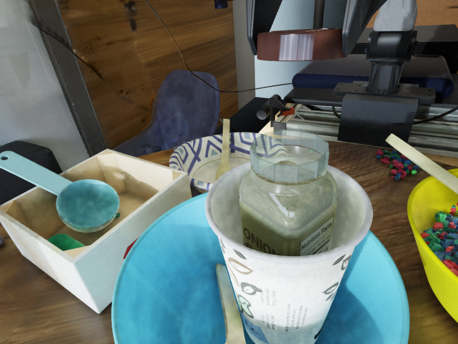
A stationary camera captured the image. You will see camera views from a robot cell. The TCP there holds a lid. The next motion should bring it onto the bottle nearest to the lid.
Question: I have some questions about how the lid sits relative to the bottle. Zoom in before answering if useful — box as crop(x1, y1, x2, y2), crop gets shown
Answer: crop(220, 0, 450, 230)
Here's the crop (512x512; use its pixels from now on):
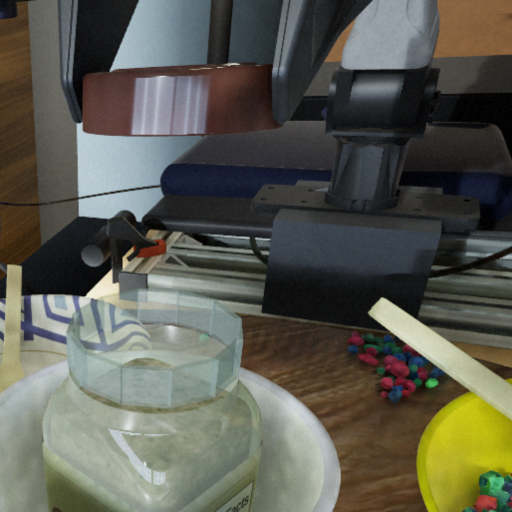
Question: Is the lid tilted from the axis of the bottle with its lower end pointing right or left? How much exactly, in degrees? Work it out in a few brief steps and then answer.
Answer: Lower end at [179, 127]
10 mm back along its center line: [182, 79]
If it were straight, that would be at [182, 79]
The difference has a component of 0.6 px right
At about 4.67 px/mm, that's 0.6 / 4.67 = 0.1 mm
Its tail end leans asin(0.1 / 10) = 1° that way, so its lower end points left
So: left, 1°
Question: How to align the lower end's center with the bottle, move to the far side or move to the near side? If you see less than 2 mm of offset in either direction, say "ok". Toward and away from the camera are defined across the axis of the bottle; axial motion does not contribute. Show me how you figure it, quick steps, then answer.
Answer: Lower end at [179, 127], bottle at [153, 324]
Gap along the axis ≈ 35.8 mm
Pushed straight on, it lands at [172, 273]
Its miss has a component of 51.0 px to the far side
Scale that way ≈ 1.79 px/mm
Offset = 51.0 / 1.79 = 28.5 mm
So: near side
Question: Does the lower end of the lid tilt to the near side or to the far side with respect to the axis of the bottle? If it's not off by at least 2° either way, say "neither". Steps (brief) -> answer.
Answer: If it were straight, the lid would be seen about 78° from end-on
It's seen about 86° from end-on
Its tail end leans 86 - 78 = 8° to the far side, so its lower end points to the near side
So: near side
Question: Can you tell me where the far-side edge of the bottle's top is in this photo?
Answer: [155, 288]
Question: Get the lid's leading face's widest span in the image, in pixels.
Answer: 202 px
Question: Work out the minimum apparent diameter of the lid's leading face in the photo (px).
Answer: 15 px
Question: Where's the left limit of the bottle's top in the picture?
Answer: [67, 323]
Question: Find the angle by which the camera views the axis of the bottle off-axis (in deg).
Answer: 62°
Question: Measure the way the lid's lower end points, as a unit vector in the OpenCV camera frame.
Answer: [0.04, 0.90, 0.43]
